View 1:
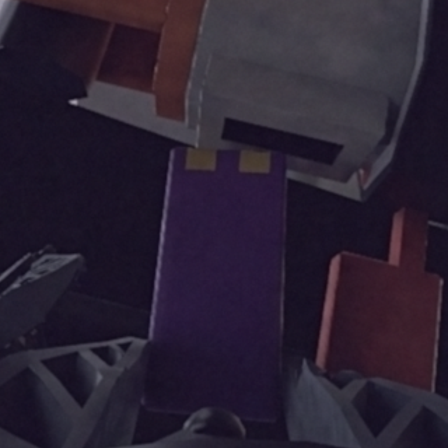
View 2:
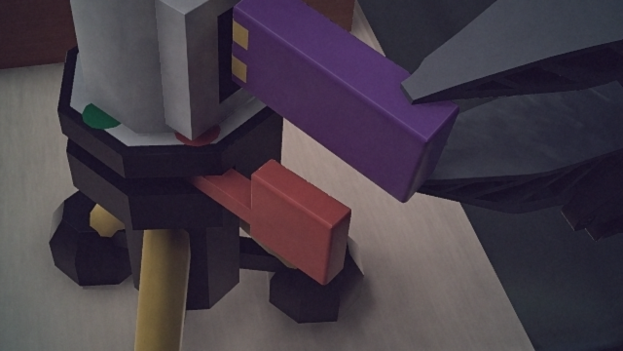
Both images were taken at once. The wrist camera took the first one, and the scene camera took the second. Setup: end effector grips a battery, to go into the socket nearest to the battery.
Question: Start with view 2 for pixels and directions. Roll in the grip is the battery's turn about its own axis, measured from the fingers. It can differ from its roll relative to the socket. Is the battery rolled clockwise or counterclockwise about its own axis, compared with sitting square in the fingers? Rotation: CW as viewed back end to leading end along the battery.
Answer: Counterclockwise
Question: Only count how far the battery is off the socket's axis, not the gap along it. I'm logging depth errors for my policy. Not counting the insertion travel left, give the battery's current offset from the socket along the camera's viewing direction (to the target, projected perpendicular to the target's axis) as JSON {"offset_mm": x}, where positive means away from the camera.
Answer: {"offset_mm": -9}
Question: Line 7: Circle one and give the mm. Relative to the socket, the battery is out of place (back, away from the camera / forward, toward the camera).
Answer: Forward, toward the camera, 9 mm
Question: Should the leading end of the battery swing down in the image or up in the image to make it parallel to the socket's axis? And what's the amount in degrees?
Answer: Down, 5.0°
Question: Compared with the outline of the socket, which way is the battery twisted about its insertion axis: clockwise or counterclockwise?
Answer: It's twisted counterclockwise.
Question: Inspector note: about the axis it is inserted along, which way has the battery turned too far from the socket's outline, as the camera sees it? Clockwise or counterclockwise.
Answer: counterclockwise
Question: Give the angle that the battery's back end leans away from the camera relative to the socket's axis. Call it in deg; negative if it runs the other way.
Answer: 7.1
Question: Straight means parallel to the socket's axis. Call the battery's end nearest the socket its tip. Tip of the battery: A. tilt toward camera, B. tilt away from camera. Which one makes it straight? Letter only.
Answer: B
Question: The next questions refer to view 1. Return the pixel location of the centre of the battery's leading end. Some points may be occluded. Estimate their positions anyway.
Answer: [230, 158]
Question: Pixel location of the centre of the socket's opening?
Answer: [280, 142]
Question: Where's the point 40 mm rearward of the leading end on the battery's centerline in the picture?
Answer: [215, 361]
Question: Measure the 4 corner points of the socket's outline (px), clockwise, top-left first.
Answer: [224, 116], [346, 145], [332, 166], [220, 139]
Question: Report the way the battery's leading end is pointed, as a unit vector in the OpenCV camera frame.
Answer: [0.08, -0.88, 0.47]
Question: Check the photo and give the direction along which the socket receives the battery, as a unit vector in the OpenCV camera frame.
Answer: [0.23, -0.86, 0.45]
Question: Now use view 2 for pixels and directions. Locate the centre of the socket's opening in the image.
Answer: [238, 49]
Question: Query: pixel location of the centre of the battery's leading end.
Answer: [247, 30]
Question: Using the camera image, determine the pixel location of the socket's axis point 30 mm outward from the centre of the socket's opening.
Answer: [341, 109]
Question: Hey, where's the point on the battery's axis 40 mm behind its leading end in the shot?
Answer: [396, 133]
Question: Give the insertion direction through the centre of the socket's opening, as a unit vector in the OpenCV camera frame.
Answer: [-0.78, -0.49, 0.39]
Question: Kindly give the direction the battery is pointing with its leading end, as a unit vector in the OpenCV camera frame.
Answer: [-0.78, -0.57, 0.27]
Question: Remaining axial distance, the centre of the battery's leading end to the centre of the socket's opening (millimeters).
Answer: 5 mm
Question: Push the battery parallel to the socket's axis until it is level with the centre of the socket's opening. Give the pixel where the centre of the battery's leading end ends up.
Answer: [230, 20]
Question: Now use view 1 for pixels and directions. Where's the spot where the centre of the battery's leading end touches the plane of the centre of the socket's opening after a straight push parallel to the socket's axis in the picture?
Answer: [235, 136]
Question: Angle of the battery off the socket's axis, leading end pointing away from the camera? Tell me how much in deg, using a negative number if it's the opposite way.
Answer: 1.1
